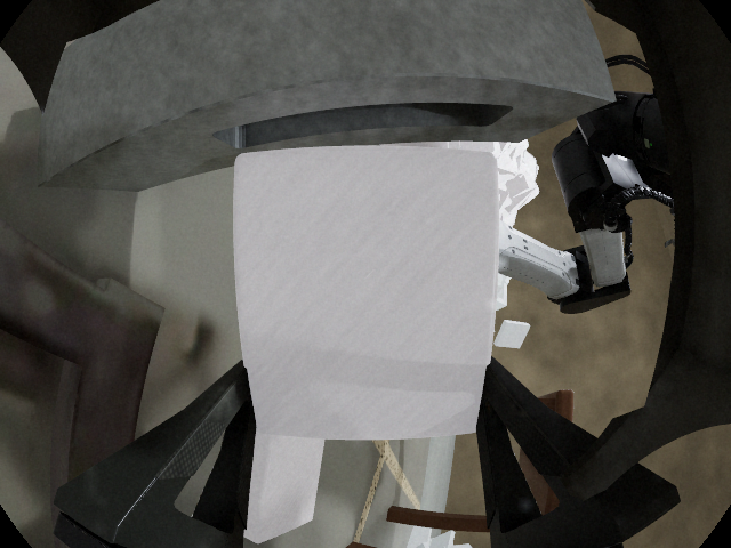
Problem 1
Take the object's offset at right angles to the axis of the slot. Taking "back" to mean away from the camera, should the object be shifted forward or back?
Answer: forward
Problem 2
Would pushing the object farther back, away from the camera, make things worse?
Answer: Yes
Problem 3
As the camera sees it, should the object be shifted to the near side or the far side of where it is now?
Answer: the near side
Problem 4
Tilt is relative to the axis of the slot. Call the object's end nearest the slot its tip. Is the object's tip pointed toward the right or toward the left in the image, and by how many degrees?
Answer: Toward the right, 5°
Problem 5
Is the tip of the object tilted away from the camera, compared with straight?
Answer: Yes
